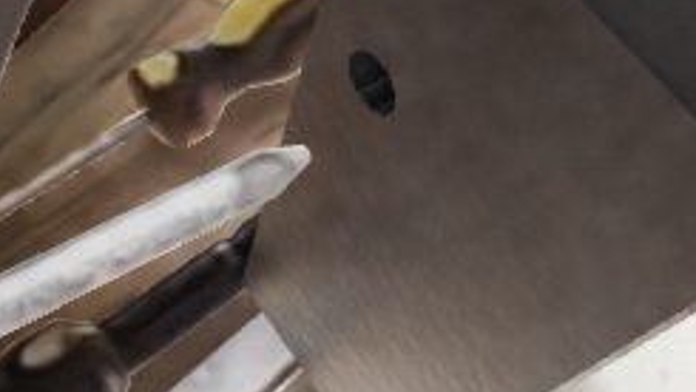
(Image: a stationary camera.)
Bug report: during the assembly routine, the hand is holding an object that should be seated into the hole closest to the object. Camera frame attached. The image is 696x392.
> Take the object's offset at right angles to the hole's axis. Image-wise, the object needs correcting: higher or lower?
Higher

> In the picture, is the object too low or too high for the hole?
It's too low in the picture.

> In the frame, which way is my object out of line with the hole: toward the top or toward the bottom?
bottom

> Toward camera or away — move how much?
3.6 mm toward the camera.

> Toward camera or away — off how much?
3.6 mm away from the camera.

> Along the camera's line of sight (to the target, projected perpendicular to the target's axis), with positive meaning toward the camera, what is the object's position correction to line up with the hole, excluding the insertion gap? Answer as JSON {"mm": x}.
{"mm": 3.6}

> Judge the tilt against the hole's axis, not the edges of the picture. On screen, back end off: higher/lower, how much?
Higher, 3.3°

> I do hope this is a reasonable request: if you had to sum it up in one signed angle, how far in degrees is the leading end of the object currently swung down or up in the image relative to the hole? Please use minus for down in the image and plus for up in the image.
-3.3°

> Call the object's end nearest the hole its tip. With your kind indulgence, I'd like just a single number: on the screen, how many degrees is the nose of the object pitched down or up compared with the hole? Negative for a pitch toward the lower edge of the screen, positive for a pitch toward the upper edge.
-3.3°

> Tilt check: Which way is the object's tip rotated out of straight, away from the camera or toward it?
The tip is rotated 3.2° away from the camera.

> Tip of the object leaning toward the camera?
No
